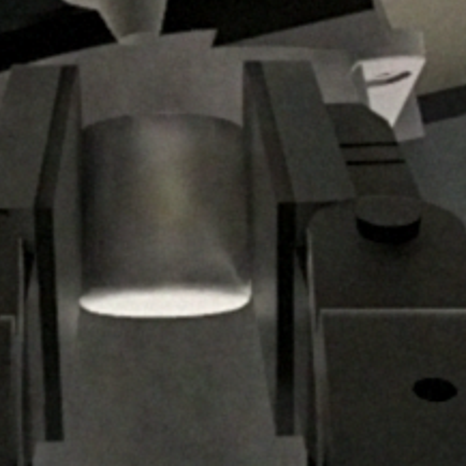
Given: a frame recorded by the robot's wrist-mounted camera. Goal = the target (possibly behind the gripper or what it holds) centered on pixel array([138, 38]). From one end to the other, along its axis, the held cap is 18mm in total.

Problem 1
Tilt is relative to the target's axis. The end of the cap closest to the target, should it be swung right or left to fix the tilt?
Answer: It should be swung left.
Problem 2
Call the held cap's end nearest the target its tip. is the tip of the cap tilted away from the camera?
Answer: yes
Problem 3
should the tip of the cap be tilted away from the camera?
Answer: no
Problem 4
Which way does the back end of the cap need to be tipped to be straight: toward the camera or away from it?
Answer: The back end needs to be tipped away from the camera.
